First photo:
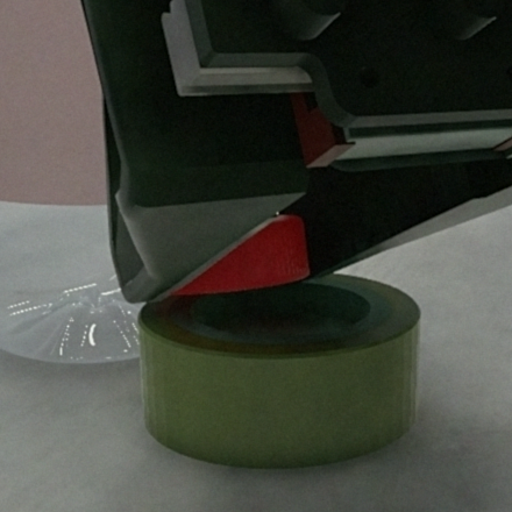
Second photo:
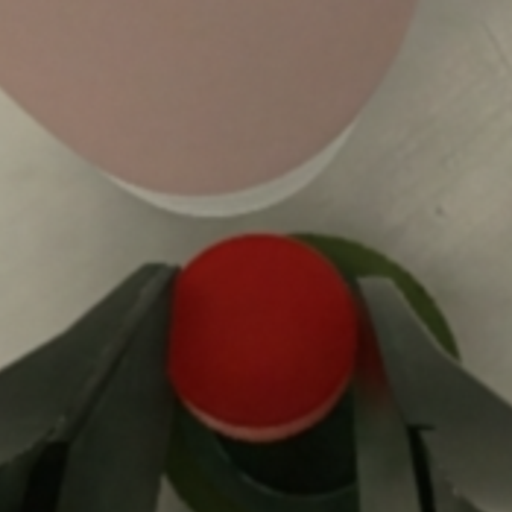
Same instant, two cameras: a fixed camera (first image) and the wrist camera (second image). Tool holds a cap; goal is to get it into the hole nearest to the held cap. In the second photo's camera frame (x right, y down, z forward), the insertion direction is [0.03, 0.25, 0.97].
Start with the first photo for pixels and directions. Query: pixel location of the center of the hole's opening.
(281, 306)
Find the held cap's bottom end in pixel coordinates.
(228, 281)
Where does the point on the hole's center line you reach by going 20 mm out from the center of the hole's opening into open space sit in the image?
(279, 204)
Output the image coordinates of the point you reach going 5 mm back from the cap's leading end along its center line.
(225, 256)
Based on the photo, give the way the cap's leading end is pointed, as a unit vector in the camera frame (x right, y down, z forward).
[0.08, 0.99, 0.13]
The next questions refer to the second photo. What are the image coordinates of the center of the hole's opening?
(304, 391)
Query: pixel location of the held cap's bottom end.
(260, 342)
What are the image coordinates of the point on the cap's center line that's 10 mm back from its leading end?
(257, 326)
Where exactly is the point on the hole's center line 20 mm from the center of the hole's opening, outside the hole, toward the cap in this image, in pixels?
(304, 391)
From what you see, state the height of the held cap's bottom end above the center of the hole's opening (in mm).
4.2
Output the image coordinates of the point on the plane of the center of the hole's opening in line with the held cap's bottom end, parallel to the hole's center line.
(261, 343)
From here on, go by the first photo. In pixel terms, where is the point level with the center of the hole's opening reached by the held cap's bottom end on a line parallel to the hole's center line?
(229, 302)
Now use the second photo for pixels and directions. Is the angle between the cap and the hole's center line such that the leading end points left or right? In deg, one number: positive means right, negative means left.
0
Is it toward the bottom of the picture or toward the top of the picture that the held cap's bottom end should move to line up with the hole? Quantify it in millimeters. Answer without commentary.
7.8 mm down
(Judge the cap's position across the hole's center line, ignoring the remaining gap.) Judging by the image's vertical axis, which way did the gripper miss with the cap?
Up
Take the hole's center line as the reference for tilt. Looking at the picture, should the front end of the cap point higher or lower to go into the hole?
higher
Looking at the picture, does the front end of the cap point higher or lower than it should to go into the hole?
lower
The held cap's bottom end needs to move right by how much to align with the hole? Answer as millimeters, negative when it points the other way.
7.2
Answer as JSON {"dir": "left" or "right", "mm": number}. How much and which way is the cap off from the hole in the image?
{"dir": "left", "mm": 7.2}
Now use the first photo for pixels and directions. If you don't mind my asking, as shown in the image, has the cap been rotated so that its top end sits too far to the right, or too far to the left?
Its top end sits 4° too far to the left.
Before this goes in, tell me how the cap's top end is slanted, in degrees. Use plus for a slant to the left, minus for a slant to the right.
+4°
